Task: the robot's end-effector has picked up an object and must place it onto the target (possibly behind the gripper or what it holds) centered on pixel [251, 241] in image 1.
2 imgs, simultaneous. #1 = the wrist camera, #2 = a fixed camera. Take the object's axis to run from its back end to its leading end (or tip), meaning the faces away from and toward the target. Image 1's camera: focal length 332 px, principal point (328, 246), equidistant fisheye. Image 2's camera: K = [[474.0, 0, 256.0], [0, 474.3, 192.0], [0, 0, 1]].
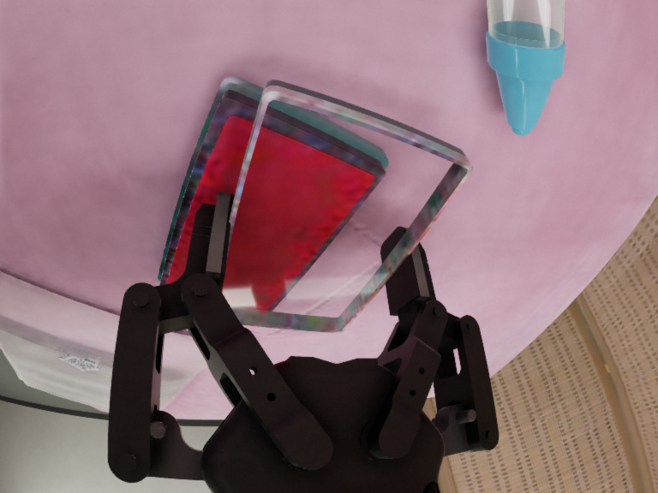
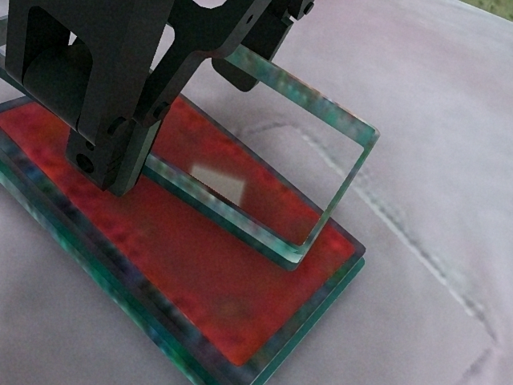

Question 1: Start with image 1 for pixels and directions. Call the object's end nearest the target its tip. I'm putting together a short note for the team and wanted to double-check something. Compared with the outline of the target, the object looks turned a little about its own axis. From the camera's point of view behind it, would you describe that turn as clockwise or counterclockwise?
Counterclockwise
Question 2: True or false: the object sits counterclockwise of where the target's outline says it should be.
True.
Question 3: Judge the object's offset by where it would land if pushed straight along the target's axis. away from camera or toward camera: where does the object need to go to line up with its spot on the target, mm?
away from camera, 7.5 mm
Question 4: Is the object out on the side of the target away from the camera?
No
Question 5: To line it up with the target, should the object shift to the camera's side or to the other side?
the other side
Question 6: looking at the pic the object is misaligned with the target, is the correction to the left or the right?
to the left
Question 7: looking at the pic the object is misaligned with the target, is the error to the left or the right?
to the right
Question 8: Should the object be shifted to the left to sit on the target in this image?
Yes
